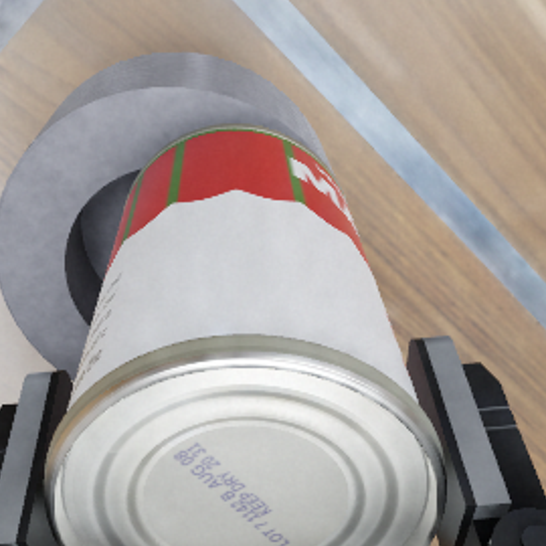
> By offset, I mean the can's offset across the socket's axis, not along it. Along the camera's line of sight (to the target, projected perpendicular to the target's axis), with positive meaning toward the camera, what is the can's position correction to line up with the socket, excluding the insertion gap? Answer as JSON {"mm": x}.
{"mm": -14}

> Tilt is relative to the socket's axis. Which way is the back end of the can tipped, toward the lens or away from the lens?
Away from the lens

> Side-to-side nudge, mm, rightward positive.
-17 mm

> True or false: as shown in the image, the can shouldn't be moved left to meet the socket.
False

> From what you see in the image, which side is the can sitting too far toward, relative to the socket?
The right
